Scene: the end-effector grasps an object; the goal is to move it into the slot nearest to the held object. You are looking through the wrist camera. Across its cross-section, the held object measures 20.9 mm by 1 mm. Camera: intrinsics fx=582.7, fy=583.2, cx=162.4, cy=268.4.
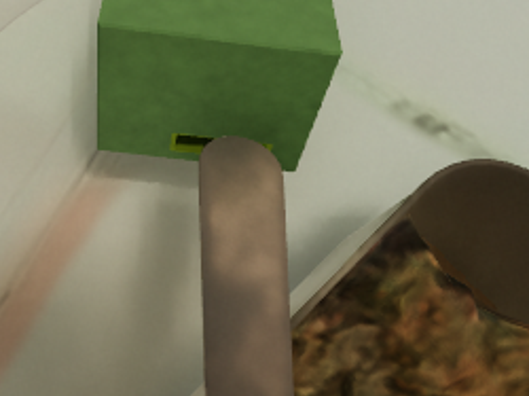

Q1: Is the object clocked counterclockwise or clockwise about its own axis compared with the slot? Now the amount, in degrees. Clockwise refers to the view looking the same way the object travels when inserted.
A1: Clockwise, 5°
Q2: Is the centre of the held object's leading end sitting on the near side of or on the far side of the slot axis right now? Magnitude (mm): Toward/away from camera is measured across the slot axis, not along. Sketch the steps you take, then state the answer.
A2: Leading end at x=240, y=137, slot at x=220, y=147
Gap along the axis ≈ 13.5 mm
Pushed straight in, it lands at x=239, y=102
Its miss has a component of 43.9 px to the near side
Scale that way ≈ 2.85 px/mm
Offset = 43.9 / 2.85 = 15.4 mm
Answer: Near side, 15.4 mm
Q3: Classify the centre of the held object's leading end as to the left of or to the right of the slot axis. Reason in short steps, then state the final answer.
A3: Leading end at x=240, y=137, slot at x=220, y=147
Gap along the axis ≈ 13.5 mm
Pushed straight in, it lands at x=239, y=102
Its miss has a component of 19.0 px right
Scale that way ≈ 3.68 px/mm
Offset = 19.0 / 3.68 = 5.2 mm
Answer: Right
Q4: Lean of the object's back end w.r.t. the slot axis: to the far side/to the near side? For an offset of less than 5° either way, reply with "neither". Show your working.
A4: If it were straight, the object would be seen about 42° from end-on
It's seen about 44° from end-on
Its back end leans 44 - 42 = 2° to the far side, so its leading end points to the near side
Answer: neither
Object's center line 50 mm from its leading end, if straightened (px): x=244, y=309
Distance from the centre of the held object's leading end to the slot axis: 16.2 mm
